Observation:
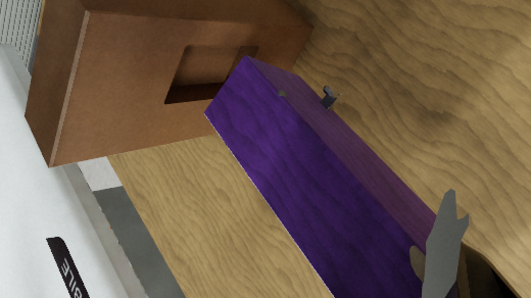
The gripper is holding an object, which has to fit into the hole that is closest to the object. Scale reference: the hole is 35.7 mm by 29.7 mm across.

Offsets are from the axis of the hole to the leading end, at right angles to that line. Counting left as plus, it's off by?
-8 mm
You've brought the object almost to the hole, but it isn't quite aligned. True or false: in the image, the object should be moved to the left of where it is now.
True
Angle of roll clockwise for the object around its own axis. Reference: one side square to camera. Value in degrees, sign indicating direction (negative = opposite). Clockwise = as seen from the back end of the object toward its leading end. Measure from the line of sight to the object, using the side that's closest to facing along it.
-23
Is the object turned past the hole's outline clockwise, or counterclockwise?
clockwise
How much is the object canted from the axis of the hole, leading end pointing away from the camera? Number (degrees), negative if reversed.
6
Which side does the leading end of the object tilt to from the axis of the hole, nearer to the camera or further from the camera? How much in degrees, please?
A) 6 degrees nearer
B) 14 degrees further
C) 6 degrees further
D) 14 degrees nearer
C
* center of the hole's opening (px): (214, 73)
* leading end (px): (254, 92)
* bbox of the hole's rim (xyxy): [163, 45, 260, 104]
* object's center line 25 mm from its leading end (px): (288, 132)
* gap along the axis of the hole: 0.020 m
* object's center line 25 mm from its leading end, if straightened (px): (290, 134)
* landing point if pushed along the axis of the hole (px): (228, 62)
